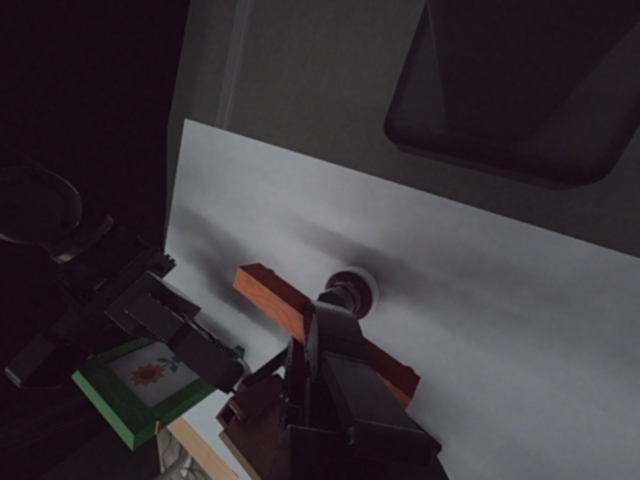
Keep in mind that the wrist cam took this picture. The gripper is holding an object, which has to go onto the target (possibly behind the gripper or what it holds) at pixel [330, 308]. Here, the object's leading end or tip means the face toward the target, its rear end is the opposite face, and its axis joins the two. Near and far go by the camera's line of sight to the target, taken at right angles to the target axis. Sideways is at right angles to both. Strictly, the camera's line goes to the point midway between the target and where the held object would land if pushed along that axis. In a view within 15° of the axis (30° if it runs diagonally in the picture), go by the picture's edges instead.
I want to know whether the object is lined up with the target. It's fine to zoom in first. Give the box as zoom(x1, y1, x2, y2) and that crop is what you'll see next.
zoom(250, 230, 450, 430)
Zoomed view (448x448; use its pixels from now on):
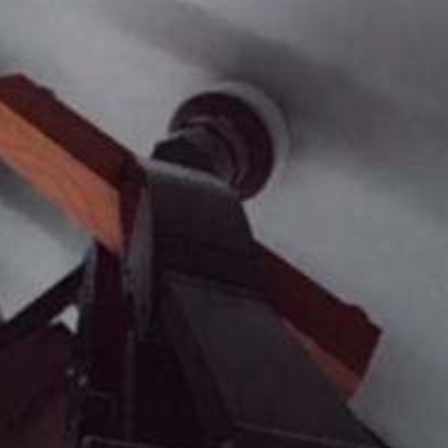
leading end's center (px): [183, 187]
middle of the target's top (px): [180, 176]
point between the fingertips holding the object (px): [144, 205]
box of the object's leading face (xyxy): [49, 88, 365, 319]
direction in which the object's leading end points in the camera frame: [0.54, -0.07, 0.84]
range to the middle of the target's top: 23.8 cm
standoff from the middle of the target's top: 6.1 mm
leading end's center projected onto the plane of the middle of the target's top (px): [190, 181]

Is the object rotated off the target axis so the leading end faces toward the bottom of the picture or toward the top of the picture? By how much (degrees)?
3.6° down

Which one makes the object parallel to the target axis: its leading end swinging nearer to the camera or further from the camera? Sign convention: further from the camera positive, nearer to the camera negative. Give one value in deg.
2.6

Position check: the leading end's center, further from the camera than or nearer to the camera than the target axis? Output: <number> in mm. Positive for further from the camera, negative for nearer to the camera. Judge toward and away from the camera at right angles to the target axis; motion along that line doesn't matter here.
-2.1

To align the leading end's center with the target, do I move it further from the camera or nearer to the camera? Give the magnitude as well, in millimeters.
2.1 mm further
